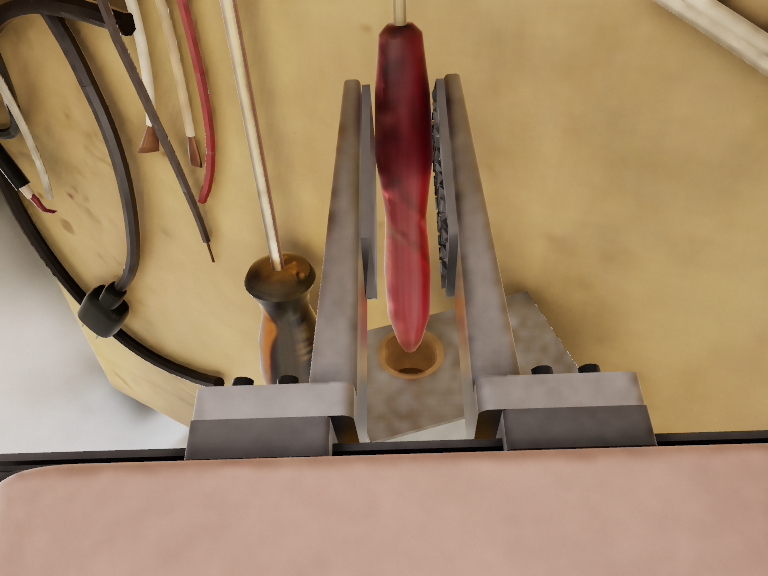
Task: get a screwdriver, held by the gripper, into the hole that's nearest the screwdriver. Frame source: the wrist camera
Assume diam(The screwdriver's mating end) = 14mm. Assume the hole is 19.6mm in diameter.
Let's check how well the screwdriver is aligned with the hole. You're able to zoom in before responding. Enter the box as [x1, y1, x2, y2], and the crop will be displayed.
[310, 220, 530, 440]
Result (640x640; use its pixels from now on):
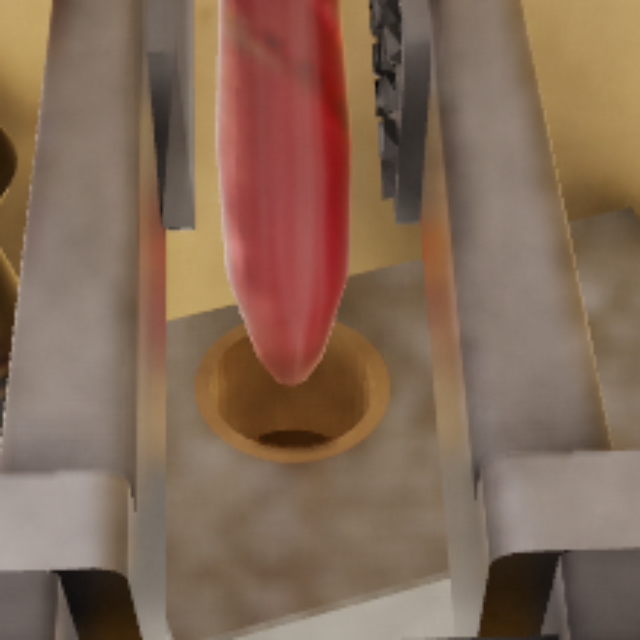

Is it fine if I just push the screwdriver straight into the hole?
Not yet. Swing the screwdriver's tail end 4° to the near side, pivoting on its leading end. Move the screwdriver 2.2 mm to the far side. Then slide it straight in.
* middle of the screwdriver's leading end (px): x=291, y=373
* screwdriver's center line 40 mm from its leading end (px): x=281, y=104
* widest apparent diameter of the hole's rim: 163 px
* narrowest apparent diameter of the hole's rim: 124 px
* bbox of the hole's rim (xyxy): [211, 324, 373, 448]
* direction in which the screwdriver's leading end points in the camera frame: [0.05, 0.76, 0.65]
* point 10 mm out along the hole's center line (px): x=291, y=329
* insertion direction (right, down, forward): [0.03, 0.72, 0.69]
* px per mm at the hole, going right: 8.3
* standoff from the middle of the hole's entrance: 4.7 mm
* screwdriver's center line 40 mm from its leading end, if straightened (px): x=289, y=119
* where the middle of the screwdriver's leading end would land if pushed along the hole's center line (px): x=291, y=398
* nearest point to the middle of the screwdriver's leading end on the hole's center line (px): x=291, y=359
